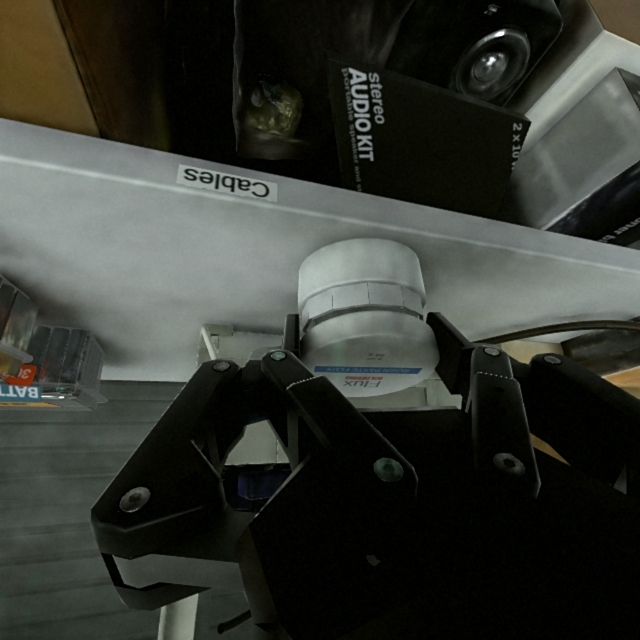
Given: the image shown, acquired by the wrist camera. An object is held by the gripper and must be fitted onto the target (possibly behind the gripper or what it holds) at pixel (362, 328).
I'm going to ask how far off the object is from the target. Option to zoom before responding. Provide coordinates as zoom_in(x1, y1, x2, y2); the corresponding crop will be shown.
zoom_in(250, 190, 490, 430)
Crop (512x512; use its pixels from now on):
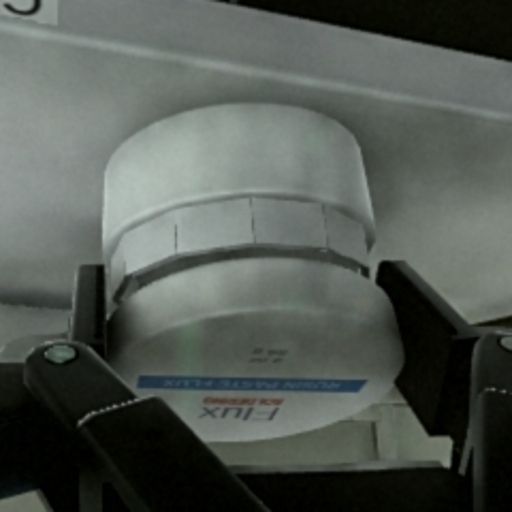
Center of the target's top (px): (240, 295)
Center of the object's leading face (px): (244, 336)
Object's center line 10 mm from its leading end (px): (249, 377)
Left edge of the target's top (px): (114, 304)
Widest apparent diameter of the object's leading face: 294 px
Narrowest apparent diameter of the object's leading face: 139 px
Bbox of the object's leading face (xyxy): [99, 253, 392, 396]
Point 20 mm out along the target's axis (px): (247, 383)
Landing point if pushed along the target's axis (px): (241, 298)
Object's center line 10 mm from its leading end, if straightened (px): (247, 381)
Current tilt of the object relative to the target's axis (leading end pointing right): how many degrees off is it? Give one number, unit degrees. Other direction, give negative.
-2.5
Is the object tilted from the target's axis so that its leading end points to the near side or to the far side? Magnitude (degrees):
12.2° to the far side
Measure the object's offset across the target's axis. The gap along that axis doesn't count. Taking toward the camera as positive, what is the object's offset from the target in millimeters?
-2.3 mm
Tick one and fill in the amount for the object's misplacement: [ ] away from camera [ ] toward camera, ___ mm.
Away from camera, 2.3 mm
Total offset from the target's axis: 2.3 mm
